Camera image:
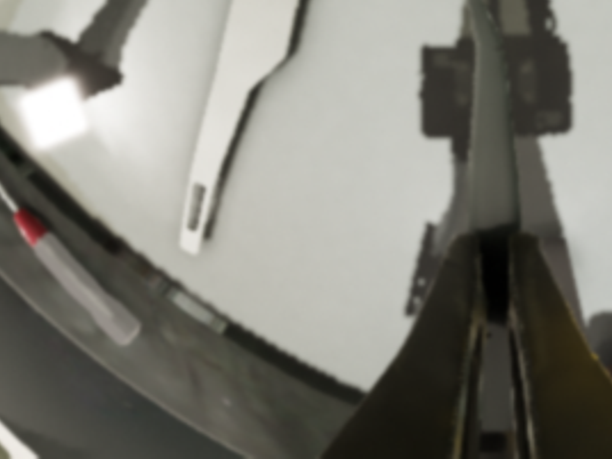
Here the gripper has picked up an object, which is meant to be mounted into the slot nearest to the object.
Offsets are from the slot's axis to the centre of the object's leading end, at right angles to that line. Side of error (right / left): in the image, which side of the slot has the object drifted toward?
Right
